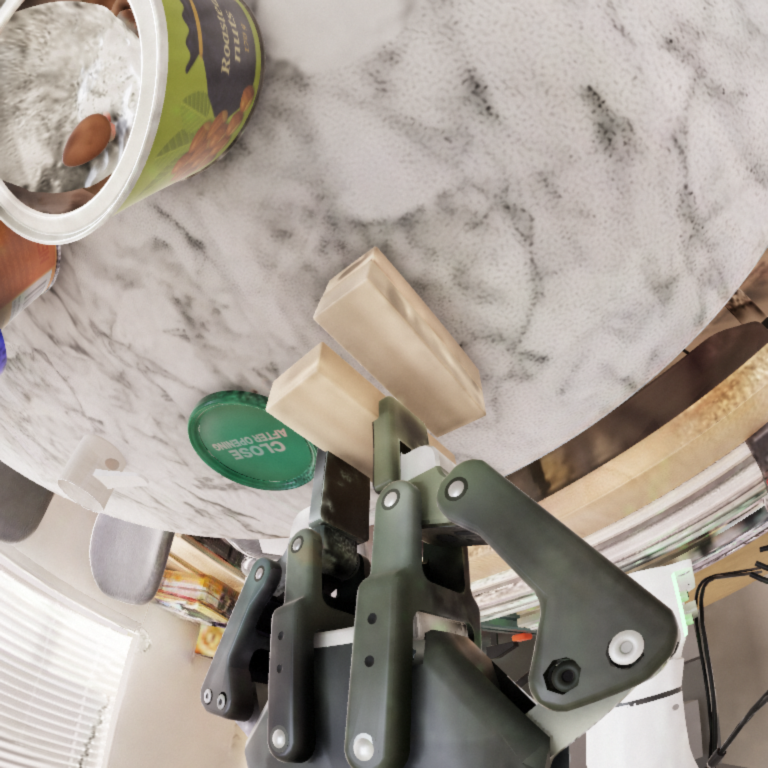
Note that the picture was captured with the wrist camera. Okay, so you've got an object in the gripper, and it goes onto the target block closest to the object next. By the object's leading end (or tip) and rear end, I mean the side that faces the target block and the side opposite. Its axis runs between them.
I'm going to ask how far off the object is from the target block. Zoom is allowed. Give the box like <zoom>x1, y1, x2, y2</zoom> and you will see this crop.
<zoom>100, 160, 540, 600</zoom>
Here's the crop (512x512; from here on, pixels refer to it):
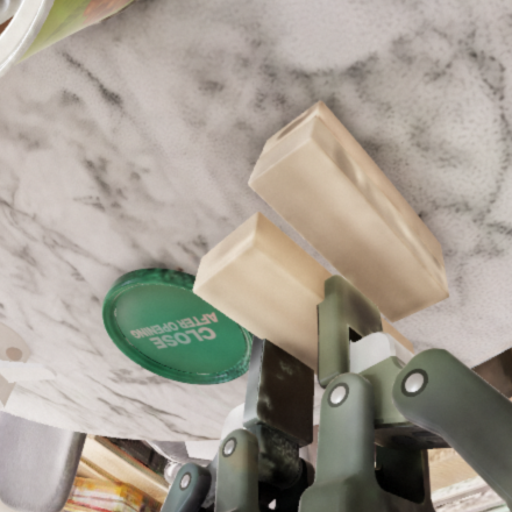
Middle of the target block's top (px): [358, 245]
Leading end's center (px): [317, 305]
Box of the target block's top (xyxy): [244, 135, 452, 325]
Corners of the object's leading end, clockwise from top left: [200, 257], [258, 209], [413, 343], [358, 372]
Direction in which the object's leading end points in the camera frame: [-0.04, -0.64, 0.77]
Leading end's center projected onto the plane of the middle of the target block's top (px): [320, 279]
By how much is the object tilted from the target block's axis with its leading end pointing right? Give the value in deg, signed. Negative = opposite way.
-6
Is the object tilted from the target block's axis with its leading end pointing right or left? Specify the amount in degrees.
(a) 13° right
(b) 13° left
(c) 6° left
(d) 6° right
c
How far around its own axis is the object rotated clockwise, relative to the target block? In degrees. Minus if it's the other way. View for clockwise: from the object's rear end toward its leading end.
-1
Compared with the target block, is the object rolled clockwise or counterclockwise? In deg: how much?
Counterclockwise, 1°
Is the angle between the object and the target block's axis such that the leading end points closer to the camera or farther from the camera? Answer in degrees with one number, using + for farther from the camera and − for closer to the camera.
3
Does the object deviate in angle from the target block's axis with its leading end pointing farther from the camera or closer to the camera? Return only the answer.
Farther
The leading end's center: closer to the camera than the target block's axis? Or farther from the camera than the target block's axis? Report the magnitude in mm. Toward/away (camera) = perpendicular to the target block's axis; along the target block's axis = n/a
Farther, 16.1 mm
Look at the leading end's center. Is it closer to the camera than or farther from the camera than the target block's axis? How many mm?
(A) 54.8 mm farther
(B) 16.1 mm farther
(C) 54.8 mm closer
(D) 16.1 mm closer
B
